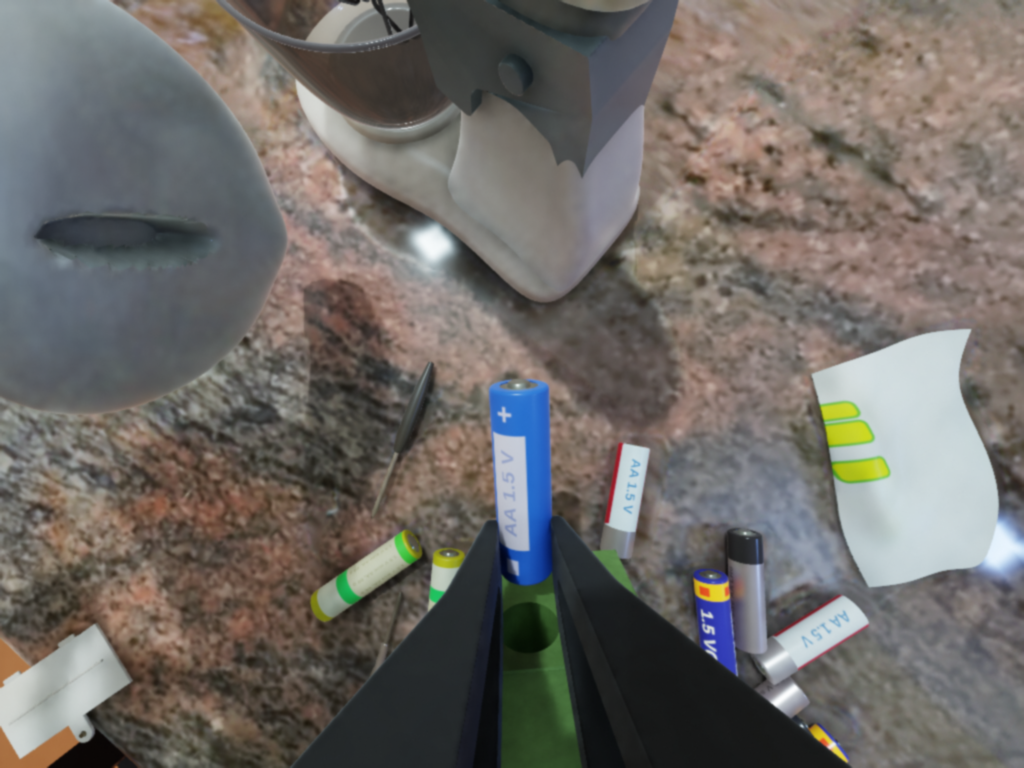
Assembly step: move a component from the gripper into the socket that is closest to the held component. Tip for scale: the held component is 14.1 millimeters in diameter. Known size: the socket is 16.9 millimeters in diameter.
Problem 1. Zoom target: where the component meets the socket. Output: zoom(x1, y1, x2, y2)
zoom(340, 348, 760, 768)
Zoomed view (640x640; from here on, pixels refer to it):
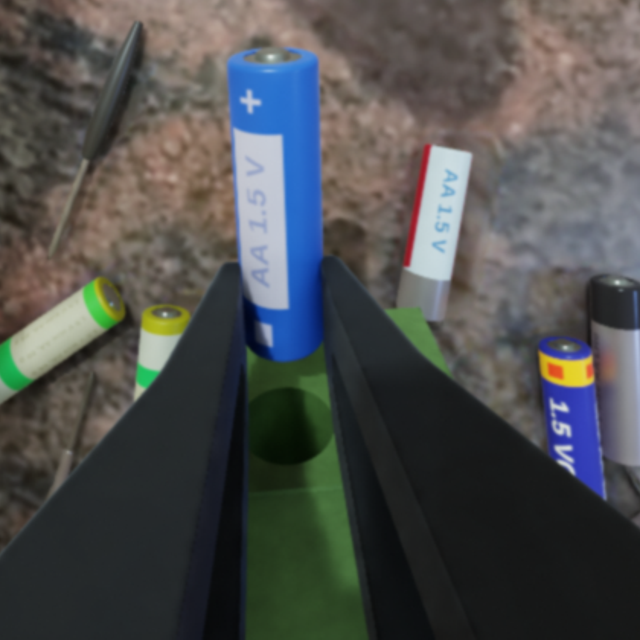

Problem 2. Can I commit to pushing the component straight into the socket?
Yes. It's lined up and straight, so push it straight in.

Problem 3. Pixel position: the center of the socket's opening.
(286, 423)

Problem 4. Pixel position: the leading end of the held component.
(283, 336)

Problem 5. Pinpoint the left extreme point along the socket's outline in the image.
(239, 425)

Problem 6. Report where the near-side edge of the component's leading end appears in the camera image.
(285, 366)

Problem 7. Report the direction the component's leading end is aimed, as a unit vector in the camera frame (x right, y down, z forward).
[0.04, 0.97, 0.23]

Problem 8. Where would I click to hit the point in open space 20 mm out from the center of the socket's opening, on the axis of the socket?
(281, 326)

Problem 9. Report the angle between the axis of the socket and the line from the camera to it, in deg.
45

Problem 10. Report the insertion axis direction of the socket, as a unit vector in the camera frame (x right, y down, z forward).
[0.05, 0.97, 0.23]

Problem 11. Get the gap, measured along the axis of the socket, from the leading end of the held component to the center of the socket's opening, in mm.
18.5

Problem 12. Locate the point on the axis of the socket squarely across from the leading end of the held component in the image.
(281, 334)

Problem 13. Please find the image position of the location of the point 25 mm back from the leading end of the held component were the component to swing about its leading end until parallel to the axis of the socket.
(276, 202)

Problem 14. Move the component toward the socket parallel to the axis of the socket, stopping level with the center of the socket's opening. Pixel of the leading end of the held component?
(288, 425)

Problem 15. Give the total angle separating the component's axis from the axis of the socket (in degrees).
1
